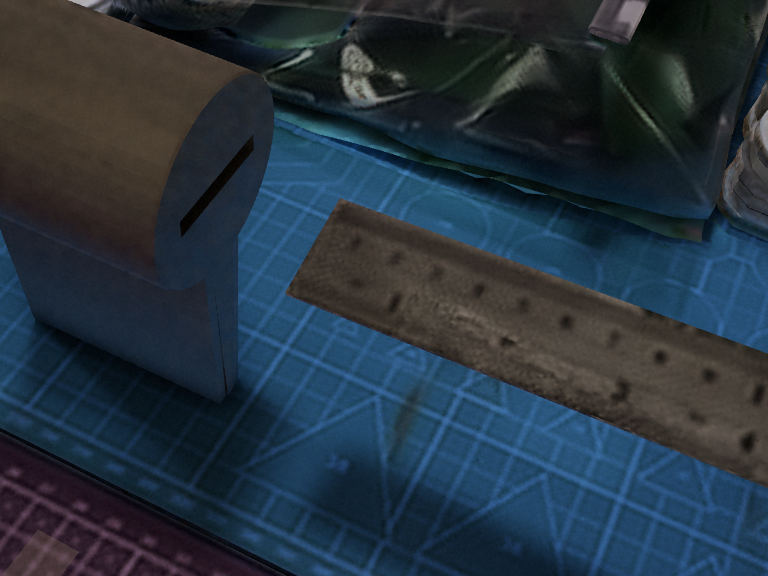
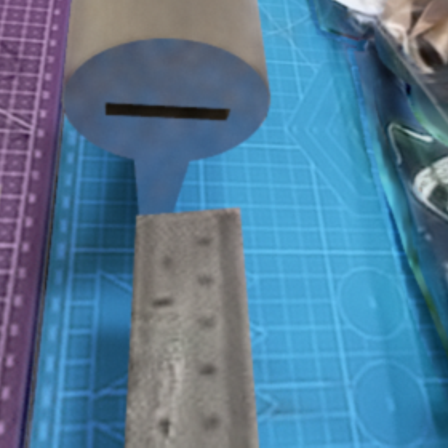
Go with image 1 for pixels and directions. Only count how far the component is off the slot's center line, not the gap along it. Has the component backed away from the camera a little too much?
Yes

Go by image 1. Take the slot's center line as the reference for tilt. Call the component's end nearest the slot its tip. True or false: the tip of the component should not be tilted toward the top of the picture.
False

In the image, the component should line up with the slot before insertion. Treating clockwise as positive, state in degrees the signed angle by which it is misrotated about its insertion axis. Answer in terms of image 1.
-14°

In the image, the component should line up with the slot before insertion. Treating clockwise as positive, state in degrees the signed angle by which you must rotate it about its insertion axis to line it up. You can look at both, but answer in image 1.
+14°

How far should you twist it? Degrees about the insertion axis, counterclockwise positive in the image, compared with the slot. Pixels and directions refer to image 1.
-14

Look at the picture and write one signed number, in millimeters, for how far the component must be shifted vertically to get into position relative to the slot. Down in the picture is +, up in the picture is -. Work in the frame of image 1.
-4.4 mm

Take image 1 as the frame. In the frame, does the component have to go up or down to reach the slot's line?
It has to go up in the frame.

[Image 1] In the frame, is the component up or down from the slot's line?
It's down from the line in the frame.

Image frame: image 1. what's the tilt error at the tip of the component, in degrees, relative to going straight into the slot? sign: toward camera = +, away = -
-5°

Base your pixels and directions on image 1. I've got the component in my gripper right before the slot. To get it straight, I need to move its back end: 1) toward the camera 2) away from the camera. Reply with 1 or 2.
2
